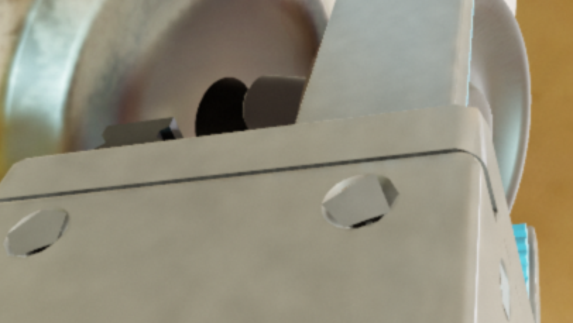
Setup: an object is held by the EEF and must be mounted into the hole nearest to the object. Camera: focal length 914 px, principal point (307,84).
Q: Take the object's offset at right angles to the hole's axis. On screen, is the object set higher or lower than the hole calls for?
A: higher
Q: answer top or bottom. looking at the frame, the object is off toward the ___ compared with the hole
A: top
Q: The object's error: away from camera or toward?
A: Toward the camera.
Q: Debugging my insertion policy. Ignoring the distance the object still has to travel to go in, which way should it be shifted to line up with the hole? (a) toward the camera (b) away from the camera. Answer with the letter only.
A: b
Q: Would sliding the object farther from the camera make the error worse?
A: No
